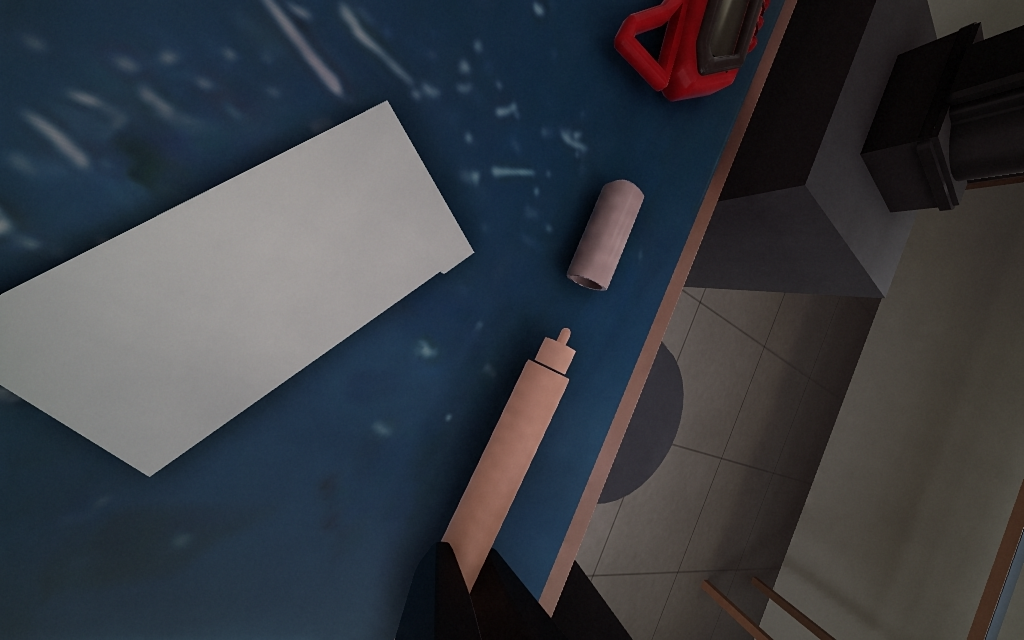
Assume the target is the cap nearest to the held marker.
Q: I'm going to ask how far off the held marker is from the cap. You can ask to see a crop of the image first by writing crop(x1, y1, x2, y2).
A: crop(440, 220, 640, 420)
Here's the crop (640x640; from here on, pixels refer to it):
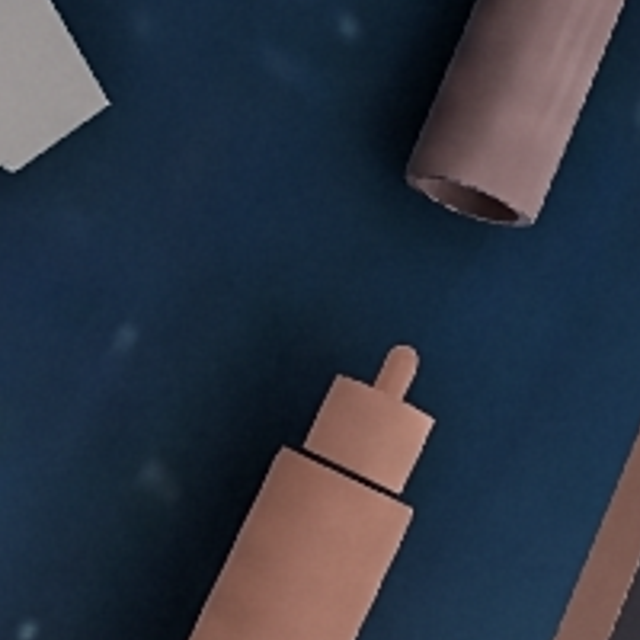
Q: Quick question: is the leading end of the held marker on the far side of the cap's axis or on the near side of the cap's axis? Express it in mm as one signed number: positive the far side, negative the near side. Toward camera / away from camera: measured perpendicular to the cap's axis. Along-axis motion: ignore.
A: -4.1
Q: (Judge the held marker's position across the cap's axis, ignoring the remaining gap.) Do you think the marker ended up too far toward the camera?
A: Yes
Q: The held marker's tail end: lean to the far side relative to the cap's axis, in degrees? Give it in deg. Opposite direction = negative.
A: -4
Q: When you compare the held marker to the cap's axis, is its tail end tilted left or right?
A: Left
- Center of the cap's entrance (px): [467, 200]
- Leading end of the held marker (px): [408, 347]
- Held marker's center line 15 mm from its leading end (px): [332, 508]
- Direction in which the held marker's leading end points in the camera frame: [0.44, -0.89, 0.09]
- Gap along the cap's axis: 14.5 mm
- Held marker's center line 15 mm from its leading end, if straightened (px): [341, 511]
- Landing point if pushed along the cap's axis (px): [473, 190]
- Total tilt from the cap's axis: 5 deg
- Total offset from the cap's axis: 4.1 mm
